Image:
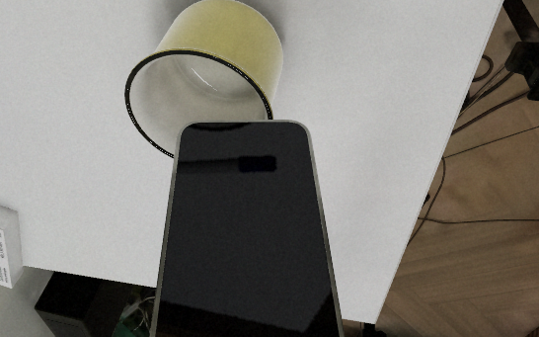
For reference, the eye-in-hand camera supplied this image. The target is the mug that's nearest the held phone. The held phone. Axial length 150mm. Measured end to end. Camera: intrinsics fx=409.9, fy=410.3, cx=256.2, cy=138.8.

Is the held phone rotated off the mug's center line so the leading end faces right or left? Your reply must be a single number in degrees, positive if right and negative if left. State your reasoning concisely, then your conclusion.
Leading end at x=244, y=124
50 mm back along its center line: x=245, y=195
If it were straight, that would be at x=223, y=190
The difference has a component of 22.2 px right
At about 2.0 px/mm, that's 22.2 / 2.0 = 11.1 mm
Its back end leans asin(11.1 / 50) = 13° that way, so its leading end points left
Final answer: -13
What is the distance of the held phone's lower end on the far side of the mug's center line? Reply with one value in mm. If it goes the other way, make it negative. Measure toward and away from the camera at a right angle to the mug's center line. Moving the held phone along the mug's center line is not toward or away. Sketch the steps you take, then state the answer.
Leading end at x=244, y=124, mug at x=197, y=117
Gap along the axis ≈ 12.5 mm
Pushed straight in, it lands at x=248, y=110
Its miss has a component of 24.7 px closer to the camera
Scale that way ≈ 1.19 px/mm
Offset = 24.7 / 1.19 = 20.8 mm
Final answer: -20.8
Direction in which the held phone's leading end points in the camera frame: [-0.03, -0.73, 0.68]
